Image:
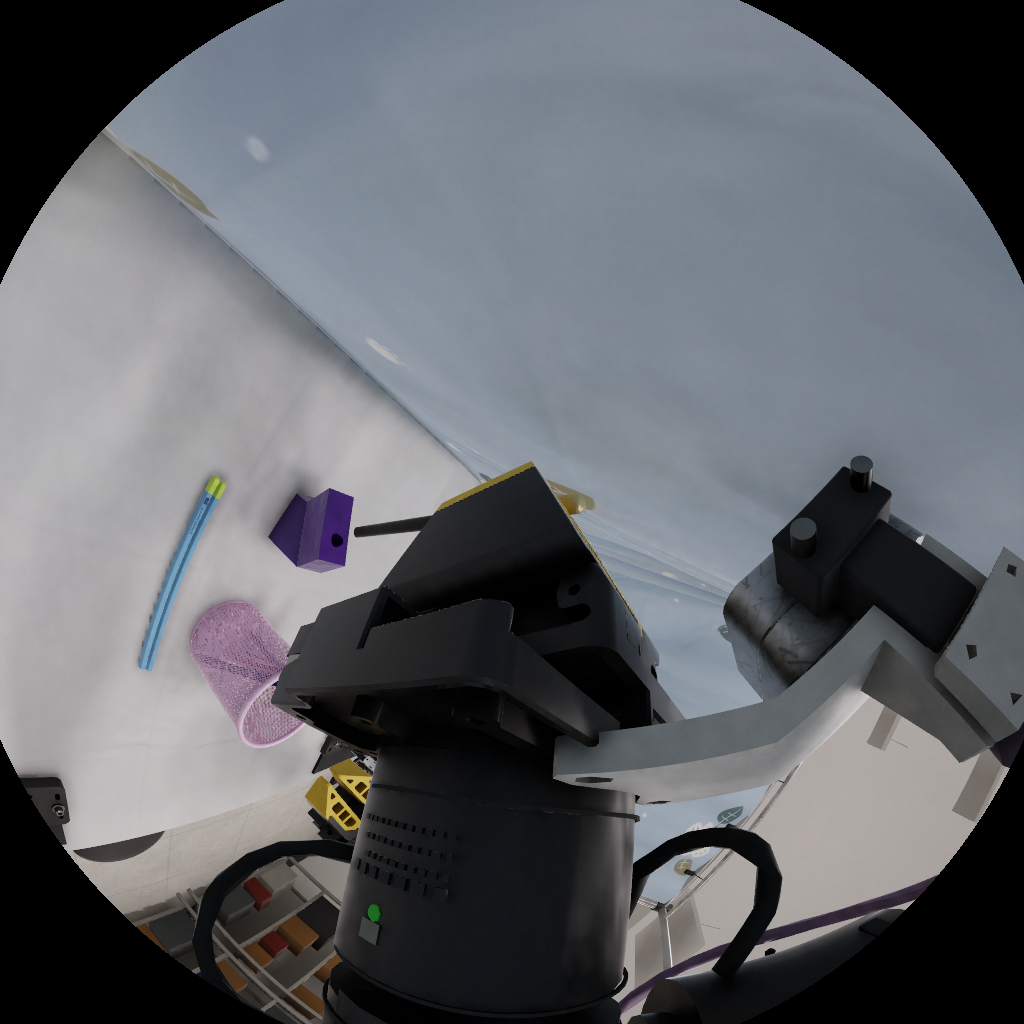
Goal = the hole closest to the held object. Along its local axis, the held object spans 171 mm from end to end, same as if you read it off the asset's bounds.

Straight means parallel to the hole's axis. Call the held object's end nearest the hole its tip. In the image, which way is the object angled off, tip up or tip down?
Tip up
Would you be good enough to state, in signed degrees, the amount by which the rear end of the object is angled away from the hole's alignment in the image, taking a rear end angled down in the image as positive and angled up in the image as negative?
+6°
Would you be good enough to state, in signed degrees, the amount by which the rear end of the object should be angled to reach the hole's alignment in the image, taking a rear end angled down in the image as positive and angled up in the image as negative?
-6°
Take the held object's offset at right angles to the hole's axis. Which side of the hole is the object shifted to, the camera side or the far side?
The far side, 4.3 mm.
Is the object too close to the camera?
No.
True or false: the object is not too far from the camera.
False
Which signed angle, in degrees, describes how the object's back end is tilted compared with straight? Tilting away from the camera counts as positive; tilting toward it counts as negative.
-10°
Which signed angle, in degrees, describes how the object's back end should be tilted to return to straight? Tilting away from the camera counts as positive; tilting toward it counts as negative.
+10°
